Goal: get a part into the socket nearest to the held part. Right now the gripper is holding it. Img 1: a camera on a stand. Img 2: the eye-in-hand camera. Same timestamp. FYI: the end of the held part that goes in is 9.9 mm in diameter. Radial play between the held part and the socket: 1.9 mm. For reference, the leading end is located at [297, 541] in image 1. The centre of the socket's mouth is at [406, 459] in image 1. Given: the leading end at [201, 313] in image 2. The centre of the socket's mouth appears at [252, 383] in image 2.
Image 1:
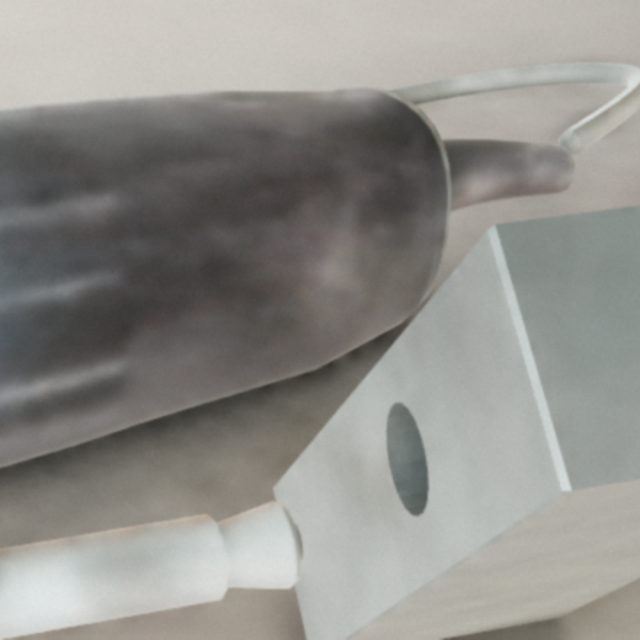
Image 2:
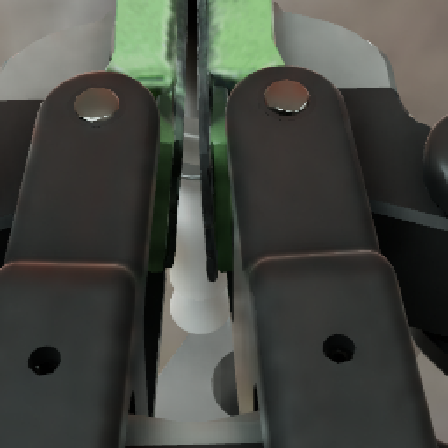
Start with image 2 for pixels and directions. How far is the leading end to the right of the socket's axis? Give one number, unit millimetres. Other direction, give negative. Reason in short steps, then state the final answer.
Leading end at [201, 313], socket at [252, 383]
Gap along the axis ≈ 16.3 mm
Pushed straight in, it lands at [201, 373]
Its miss has a component of 50.1 px left
Scale that way ≈ 5.92 px/mm
Offset = 50.1 / 5.92 = 8.5 mm
Answer: -8.5

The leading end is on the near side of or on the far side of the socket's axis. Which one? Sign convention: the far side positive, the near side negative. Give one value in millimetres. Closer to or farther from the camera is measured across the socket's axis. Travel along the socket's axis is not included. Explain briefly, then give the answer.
Image 2: leading end at [201, 313], socket at [252, 383]
Image 1: leading end at [297, 541], socket at [406, 459]
Let g be the gap along the axis, d the offset away from image 2's camera, and s the offset to the right in image 2
s ≈ -8.5 mm
In image 2 it looks 10.0 mm out along the axis: 0.54 g + 0.84 d + 0.03 s = 10.0
In image 1 it looks 13.9 mm out along the axis: 0.95 g + 0.23 d + 0.23 s = 13.9
Solving: g = 16.3 mm, d = 1.8 mm
Answer: +1.8

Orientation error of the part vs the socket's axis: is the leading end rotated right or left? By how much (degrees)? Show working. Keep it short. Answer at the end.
Leading end at [201, 313]
50 mm back along its center line: [196, 90]
If it were straight, that would be at [197, 91]
The difference has a component of 1.0 px left
At about 7.11 px/mm, that's 1.0 / 7.11 = 0.1 mm
Its tail end leans asin(0.1 / 50) = 0° that way
Answer: 0°

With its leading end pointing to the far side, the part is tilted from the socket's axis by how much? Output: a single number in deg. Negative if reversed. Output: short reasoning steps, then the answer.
If it were straight, the part would be seen about 35° from end-on
It's seen about 36° from end-on
Its tail end leans 36 - 35 = 1° to the far side, so its leading end points to the near side
Answer: -1
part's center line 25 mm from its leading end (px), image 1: [82, 579]
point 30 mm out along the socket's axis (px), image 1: [162, 498]
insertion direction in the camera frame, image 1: [0.97, -0.12, 0.21]
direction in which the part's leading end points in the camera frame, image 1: [0.97, -0.13, 0.21]
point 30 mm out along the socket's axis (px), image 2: [254, 268]
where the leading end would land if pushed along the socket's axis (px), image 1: [431, 519]

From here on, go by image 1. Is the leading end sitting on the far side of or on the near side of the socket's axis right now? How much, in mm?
near side, 4.5 mm

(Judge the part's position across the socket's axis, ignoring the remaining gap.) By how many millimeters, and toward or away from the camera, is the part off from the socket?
4.5 mm toward the camera.
